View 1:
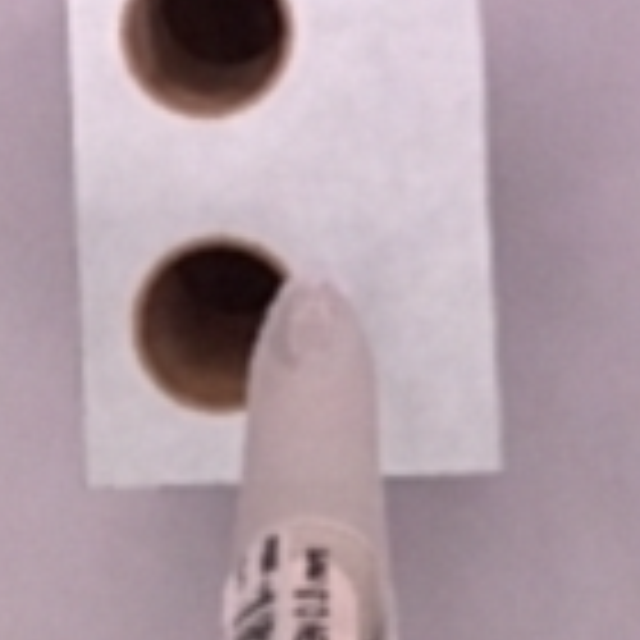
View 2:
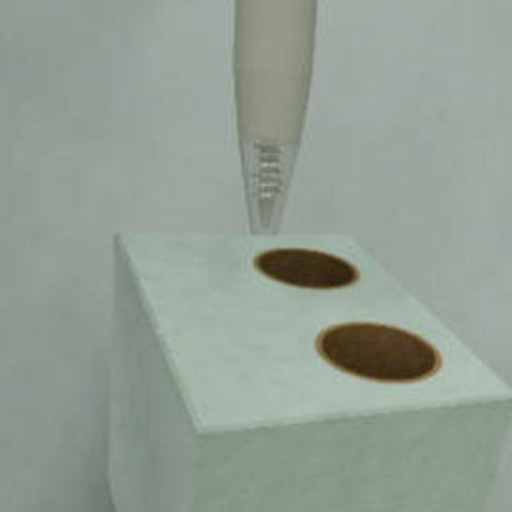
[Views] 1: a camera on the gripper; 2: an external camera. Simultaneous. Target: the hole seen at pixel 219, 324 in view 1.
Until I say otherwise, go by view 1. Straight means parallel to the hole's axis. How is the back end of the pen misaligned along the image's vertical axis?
Tilted down
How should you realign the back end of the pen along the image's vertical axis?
Tilt it up
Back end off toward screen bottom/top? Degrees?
Toward screen bottom, 10.0°
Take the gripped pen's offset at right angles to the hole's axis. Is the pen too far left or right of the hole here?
right
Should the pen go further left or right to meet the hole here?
left
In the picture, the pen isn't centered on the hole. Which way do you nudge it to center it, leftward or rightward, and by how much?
Leftward, 9 mm
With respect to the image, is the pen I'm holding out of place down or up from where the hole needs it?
up
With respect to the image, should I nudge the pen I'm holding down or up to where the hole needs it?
down
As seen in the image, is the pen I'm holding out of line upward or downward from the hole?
upward
